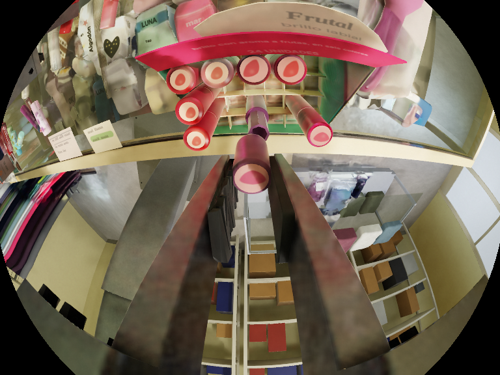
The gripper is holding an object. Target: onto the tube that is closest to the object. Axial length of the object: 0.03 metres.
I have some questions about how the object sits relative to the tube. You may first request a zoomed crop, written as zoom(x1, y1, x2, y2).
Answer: zoom(190, 80, 310, 200)
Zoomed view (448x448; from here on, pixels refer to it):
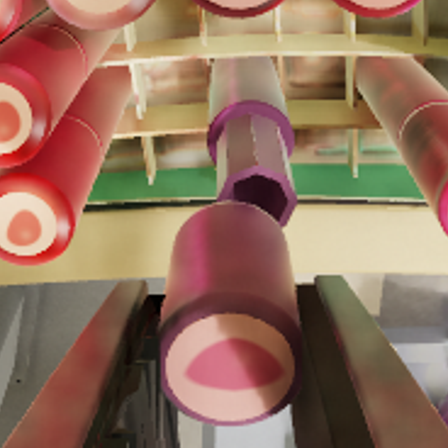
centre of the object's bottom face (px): [230, 254]
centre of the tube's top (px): [257, 202]
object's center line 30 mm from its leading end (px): [230, 369]
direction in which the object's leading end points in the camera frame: [0.01, -0.60, 0.80]
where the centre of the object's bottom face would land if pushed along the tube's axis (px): [229, 217]
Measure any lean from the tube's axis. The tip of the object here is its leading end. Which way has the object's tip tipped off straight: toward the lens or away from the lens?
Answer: Away from the lens, by 6°.
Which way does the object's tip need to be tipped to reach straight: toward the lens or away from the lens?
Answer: Toward the lens, by 6°.
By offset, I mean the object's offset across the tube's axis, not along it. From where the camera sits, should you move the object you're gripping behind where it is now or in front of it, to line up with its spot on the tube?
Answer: In front
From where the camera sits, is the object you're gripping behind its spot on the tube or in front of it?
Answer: Behind
